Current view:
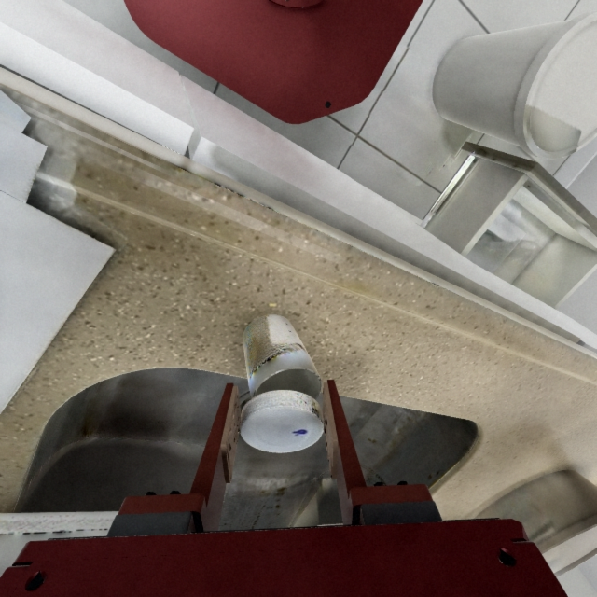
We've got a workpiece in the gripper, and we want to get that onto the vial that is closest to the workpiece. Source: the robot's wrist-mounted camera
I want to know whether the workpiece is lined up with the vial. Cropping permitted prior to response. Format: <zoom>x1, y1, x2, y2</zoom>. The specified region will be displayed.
<zoom>210, 330, 350, 470</zoom>
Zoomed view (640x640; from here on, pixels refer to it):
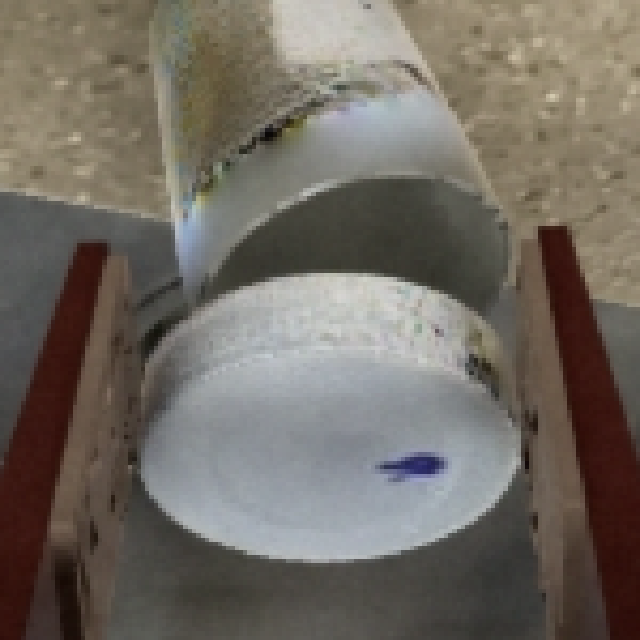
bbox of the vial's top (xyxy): [194, 172, 513, 404]
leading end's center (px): (329, 387)
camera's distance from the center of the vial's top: 19.5 cm
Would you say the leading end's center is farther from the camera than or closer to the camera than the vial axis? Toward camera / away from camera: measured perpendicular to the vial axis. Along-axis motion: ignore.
farther
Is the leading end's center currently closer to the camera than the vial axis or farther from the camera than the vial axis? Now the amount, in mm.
farther, 5.3 mm
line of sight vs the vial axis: 52°
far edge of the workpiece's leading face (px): (363, 485)
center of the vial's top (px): (358, 293)
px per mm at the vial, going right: 8.5
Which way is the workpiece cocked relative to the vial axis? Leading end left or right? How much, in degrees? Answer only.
right, 14°
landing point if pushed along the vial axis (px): (315, 338)
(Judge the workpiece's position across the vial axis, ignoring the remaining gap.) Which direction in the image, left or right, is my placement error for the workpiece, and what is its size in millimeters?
Left, 6.4 mm
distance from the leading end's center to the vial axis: 8.3 mm
